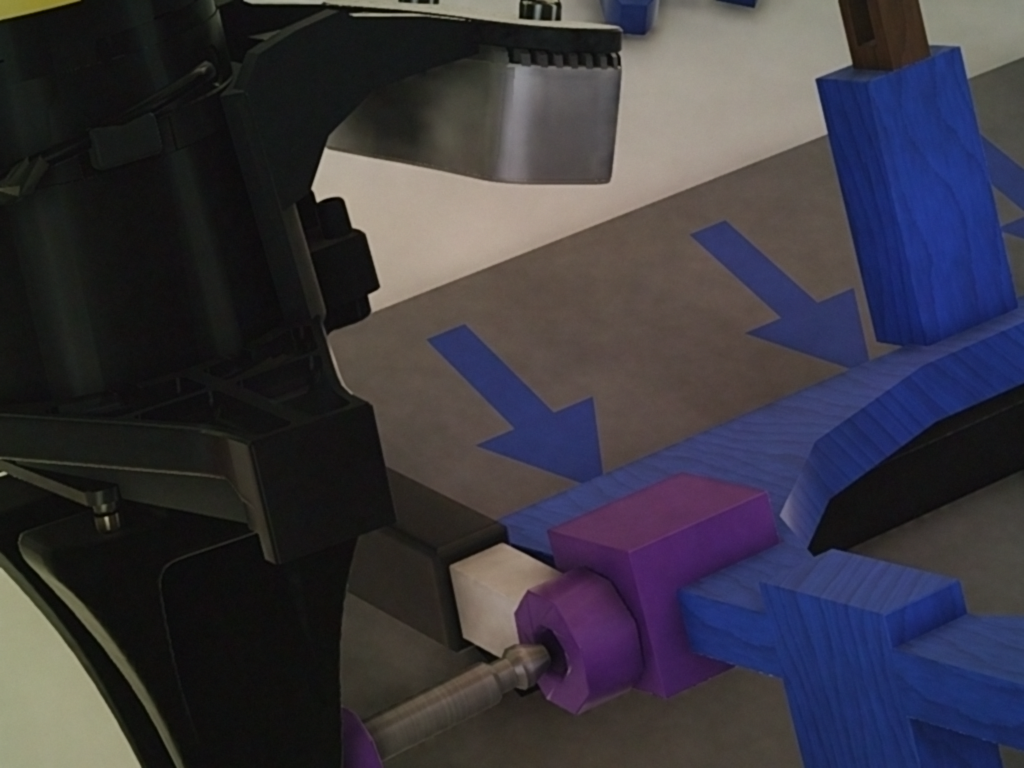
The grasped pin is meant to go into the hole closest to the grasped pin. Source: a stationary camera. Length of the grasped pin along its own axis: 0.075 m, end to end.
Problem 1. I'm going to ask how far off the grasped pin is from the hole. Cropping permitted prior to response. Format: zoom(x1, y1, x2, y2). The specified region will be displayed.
zoom(430, 570, 610, 750)
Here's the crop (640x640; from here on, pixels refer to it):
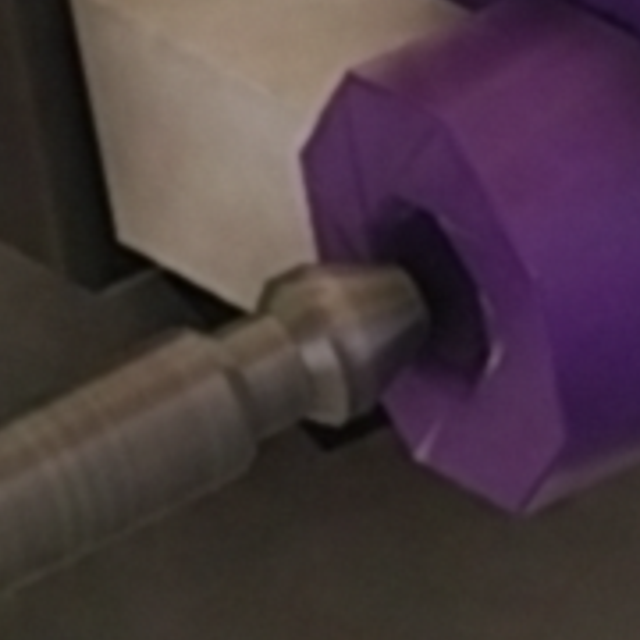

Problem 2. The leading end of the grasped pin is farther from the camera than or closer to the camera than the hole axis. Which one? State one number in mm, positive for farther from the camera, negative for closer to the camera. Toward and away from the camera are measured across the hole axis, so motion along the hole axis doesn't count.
0.0

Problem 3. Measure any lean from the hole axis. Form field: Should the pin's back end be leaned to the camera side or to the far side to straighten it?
The back end should be leaned 6° to the camera side.

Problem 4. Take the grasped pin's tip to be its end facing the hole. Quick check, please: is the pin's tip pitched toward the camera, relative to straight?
Yes

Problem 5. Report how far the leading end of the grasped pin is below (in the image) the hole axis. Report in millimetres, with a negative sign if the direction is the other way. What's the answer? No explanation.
-0.2

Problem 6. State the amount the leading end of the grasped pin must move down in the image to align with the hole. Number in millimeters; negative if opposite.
0.2
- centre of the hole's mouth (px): (430, 292)
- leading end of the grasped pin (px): (411, 298)
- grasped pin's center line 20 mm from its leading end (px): (65, 471)
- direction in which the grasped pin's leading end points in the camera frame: [0.85, -0.40, 0.35]
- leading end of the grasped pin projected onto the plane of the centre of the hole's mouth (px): (429, 289)
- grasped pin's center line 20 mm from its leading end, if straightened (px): (77, 460)
